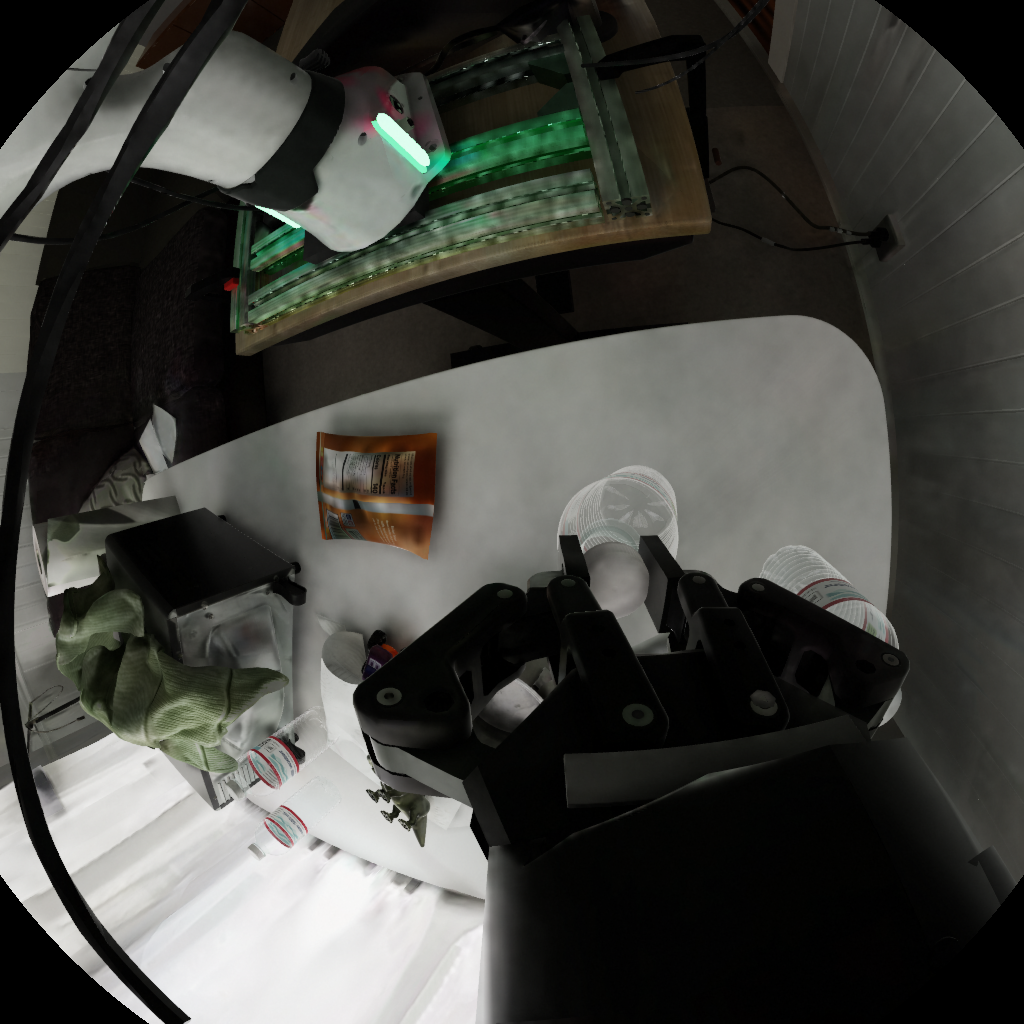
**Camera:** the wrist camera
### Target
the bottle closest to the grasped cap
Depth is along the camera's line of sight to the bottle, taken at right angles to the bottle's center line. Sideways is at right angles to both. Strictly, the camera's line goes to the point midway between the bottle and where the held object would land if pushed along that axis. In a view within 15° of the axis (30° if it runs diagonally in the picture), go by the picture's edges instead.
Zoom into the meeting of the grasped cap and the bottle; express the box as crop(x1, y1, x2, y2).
crop(540, 480, 710, 650)
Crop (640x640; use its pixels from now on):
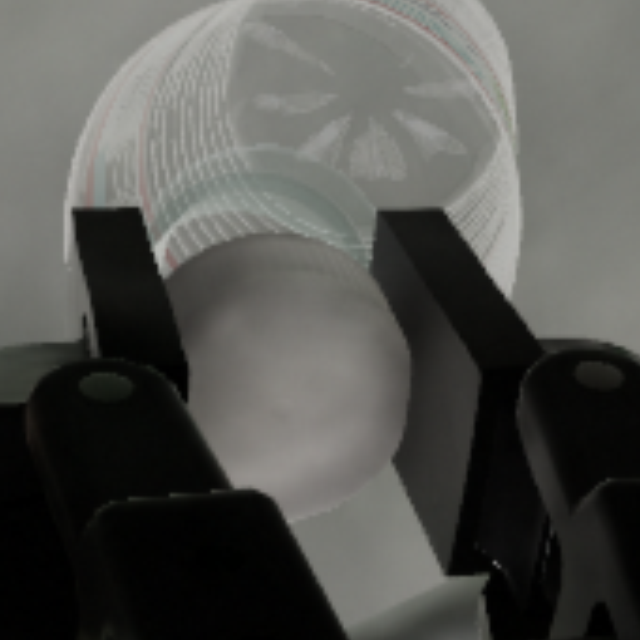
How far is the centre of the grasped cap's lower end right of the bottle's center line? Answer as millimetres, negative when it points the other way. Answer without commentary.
+4.2
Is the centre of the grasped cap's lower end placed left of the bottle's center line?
No
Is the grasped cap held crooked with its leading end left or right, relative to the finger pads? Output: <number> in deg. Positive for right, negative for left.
0
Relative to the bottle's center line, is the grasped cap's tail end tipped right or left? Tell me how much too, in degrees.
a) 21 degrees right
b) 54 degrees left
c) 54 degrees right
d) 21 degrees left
a
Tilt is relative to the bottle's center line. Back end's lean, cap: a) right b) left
a
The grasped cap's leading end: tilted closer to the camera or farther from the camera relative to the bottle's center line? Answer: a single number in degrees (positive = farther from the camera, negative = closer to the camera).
-1
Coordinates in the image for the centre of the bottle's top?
(251, 293)
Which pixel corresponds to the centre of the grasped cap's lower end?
(262, 357)
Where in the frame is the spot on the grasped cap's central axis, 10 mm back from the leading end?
(280, 404)
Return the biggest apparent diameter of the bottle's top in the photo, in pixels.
245
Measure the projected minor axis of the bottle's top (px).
233
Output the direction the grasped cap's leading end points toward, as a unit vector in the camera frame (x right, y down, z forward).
[0.03, -0.31, 0.95]
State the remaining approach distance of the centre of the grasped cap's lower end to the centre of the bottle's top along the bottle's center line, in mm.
22.1 mm
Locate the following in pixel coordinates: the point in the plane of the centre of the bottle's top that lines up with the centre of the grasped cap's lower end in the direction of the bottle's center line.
(289, 299)
